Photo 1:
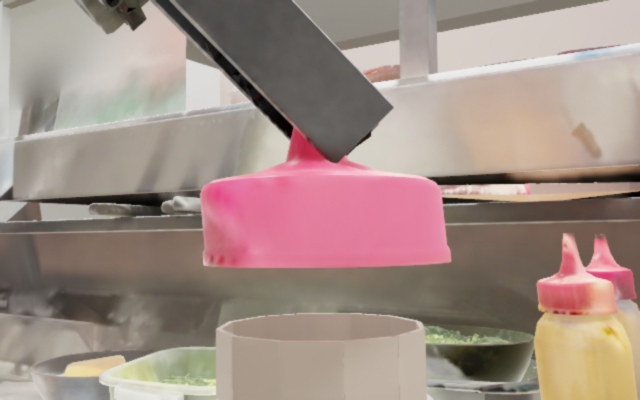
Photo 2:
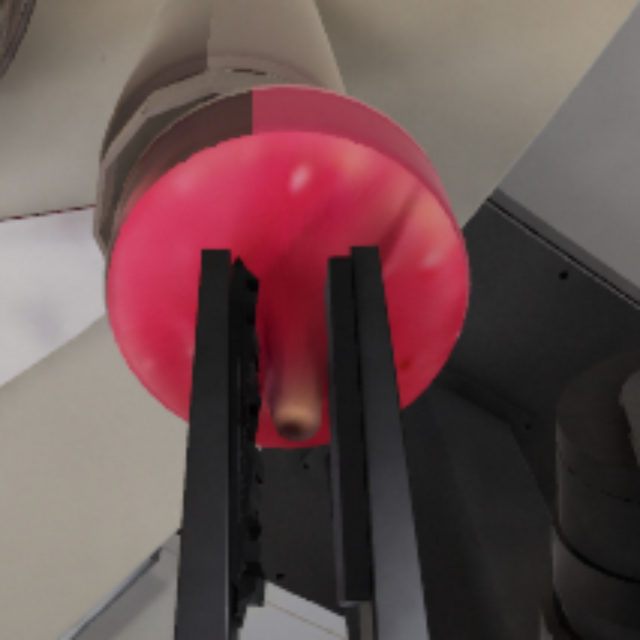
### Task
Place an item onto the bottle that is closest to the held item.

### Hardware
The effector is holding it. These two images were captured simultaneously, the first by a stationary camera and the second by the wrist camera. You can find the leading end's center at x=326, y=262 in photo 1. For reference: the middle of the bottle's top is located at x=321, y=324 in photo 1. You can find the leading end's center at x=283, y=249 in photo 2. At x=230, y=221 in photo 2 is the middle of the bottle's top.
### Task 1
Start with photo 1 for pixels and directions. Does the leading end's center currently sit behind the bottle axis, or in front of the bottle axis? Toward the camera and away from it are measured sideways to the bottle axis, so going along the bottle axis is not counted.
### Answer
in front

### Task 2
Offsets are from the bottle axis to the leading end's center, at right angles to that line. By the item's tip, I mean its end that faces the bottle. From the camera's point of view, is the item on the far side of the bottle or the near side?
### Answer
The near side

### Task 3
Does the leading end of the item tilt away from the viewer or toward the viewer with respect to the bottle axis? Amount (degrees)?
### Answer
0°
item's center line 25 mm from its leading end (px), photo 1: x=325, y=163
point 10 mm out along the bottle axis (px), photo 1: x=320, y=286
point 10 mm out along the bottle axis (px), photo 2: x=229, y=240
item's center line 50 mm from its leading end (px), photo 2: x=293, y=393
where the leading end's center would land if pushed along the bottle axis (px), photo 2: x=281, y=217
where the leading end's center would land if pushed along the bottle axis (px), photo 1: x=327, y=330

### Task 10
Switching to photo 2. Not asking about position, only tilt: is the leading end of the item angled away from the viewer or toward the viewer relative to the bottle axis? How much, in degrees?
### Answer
0°
